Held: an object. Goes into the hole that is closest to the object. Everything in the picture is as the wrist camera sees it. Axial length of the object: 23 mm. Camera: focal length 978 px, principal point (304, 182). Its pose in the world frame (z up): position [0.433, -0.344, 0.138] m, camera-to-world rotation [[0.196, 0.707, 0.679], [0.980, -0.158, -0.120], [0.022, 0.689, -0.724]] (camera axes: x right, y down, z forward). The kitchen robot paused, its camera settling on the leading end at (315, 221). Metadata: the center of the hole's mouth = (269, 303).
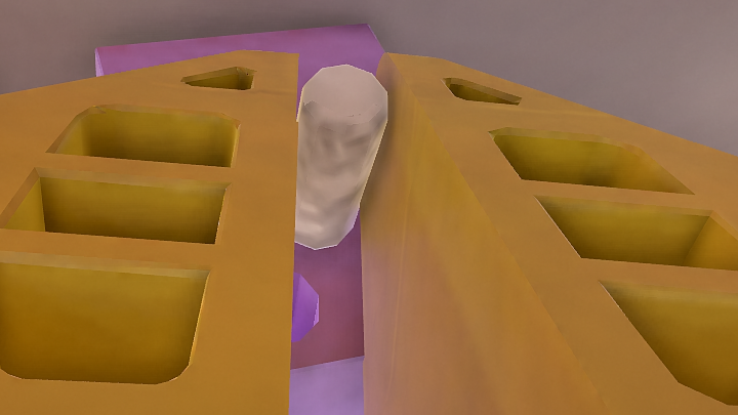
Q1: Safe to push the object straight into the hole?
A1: No. Tilt the object's rear end 15° farther from the camera, pivoting on its leading end. Shift the object 4 mm left and 3 mm farther from the camera. Then push it straight in.

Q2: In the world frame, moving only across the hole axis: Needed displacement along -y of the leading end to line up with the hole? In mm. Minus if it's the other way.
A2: 3

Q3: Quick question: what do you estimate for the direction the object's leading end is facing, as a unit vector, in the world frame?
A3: [0.92, -0.29, -0.26]

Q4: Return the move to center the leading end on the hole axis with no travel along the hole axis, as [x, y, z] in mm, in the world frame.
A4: [-1.0, -3.3, -3.0]

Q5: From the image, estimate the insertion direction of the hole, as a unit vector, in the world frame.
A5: [0.95, -0.30, 0.00]

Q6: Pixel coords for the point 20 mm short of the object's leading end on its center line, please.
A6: (342, 113)

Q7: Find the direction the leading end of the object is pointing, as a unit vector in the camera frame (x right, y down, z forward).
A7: [-0.11, 0.51, 0.85]

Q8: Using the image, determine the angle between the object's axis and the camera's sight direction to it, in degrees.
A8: 30°

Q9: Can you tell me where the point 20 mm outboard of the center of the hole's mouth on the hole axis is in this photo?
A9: (284, 184)

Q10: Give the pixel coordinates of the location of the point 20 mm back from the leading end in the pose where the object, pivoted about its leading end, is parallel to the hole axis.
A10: (340, 70)

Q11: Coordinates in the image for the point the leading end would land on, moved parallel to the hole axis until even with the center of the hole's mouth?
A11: (298, 325)
